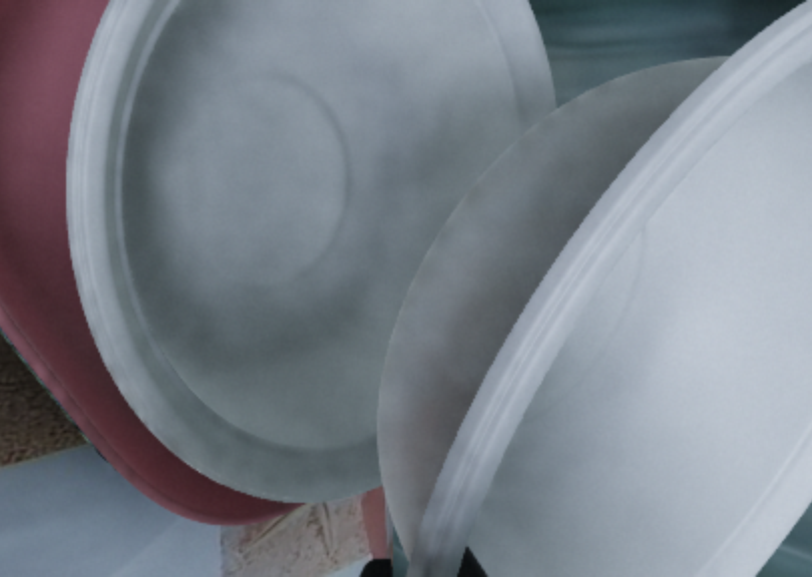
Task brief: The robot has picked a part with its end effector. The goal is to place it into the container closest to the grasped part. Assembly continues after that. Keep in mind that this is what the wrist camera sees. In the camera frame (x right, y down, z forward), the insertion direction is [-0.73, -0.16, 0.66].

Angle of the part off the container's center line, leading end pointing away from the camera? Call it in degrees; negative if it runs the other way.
+2
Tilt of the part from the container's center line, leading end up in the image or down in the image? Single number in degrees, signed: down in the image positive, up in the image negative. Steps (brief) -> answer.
Leading end at (547, 303)
30 mm back along its center line: (676, 383)
If it were straight, that would be at (695, 333)
The difference has a component of 52.6 px down in the image
At about 5.87 px/mm, that's 52.6 / 5.87 = 9.0 mm
Its back end leans asin(9.0 / 30) = 17° that way, so its leading end points up in the image
=> -17
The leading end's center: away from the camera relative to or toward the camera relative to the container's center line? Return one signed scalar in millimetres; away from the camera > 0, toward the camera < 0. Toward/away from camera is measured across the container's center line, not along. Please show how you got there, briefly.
Leading end at (547, 303), container at (388, 197)
Gap along the axis ≈ 39.8 mm
Pushed straight in, it lands at (400, 273)
Its miss has a component of 24.2 px away from the camera
Scale that way ≈ 3.13 px/mm
Offset = 24.2 / 3.13 = 7.7 mm
=> +7.7
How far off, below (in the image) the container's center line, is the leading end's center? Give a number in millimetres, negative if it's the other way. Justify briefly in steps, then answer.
Leading end at (547, 303), container at (388, 197)
Gap along the axis ≈ 39.8 mm
Pushed straight in, it lands at (400, 273)
Its miss has a component of 73.1 px down in the image
Scale that way ≈ 4.49 px/mm
Offset = 73.1 / 4.49 = 16.3 mm
=> +16.3
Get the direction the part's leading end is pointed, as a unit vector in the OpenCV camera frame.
[-0.63, -0.44, 0.64]
